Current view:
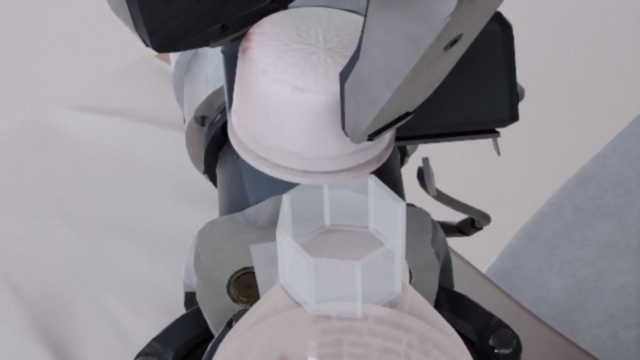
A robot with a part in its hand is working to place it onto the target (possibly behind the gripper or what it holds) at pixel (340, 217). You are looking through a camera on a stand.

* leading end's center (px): (311, 130)
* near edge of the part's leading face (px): (313, 184)
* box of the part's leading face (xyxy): [227, 80, 394, 184]
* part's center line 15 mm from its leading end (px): (317, 69)
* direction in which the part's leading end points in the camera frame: [-0.08, 0.76, 0.64]
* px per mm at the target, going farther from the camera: 3.6
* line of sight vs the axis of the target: 43 degrees

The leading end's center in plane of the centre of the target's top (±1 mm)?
no
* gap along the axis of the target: 17 mm
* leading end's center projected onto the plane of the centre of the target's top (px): (313, 188)

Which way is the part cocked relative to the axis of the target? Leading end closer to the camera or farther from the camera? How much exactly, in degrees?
closer, 6 degrees

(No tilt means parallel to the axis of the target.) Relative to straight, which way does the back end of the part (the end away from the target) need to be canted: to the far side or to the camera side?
Camera side

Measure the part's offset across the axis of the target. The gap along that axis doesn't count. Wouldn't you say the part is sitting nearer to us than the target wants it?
No

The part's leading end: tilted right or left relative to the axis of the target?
left

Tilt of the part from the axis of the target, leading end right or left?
left

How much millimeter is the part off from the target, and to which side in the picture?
5 mm to the left

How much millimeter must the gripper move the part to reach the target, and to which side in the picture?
5 mm to the right
